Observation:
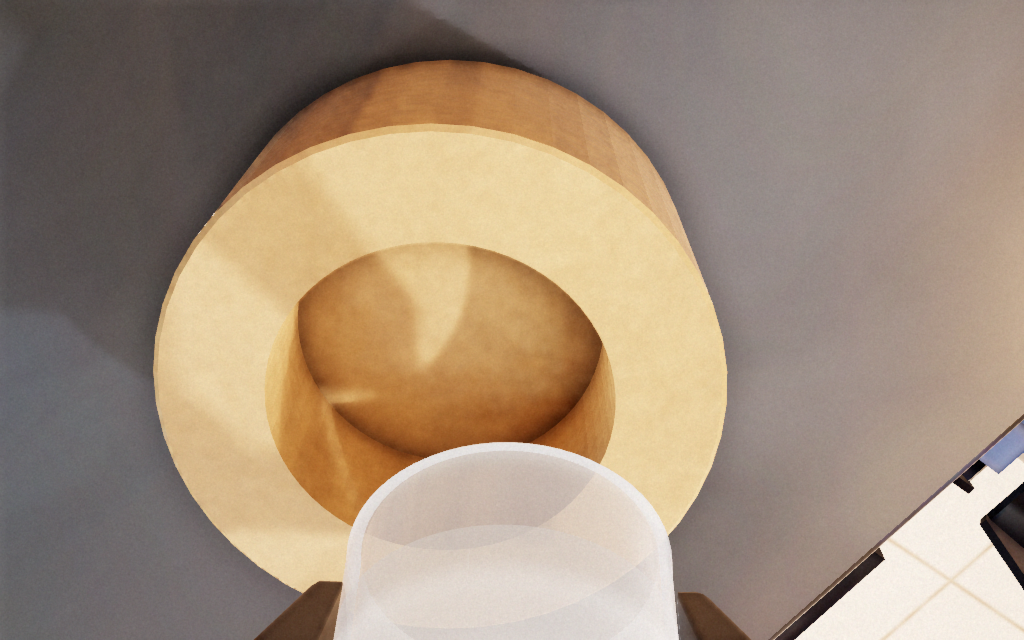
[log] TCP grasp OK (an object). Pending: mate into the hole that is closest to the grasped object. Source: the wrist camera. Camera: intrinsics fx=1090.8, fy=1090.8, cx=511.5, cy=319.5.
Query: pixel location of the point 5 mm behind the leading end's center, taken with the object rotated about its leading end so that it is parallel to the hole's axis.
[508, 595]
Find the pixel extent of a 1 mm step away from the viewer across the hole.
7.7
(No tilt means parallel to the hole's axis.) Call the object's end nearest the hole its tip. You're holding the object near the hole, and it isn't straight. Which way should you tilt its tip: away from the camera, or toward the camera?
away
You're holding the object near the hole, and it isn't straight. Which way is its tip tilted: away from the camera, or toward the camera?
toward
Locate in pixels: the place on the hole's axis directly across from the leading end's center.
[433, 453]
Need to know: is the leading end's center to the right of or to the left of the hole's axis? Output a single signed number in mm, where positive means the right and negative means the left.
+8.9
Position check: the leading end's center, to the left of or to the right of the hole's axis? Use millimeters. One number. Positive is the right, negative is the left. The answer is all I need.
+8.9
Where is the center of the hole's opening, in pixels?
[440, 406]
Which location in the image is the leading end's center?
[509, 566]
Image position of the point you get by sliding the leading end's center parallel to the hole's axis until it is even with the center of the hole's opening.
[510, 513]
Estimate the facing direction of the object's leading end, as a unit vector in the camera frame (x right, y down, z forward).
[0.02, -0.54, 0.84]
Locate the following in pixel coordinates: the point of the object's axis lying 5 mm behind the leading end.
[508, 600]
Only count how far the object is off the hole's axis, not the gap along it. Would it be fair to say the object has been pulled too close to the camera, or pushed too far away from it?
pushed
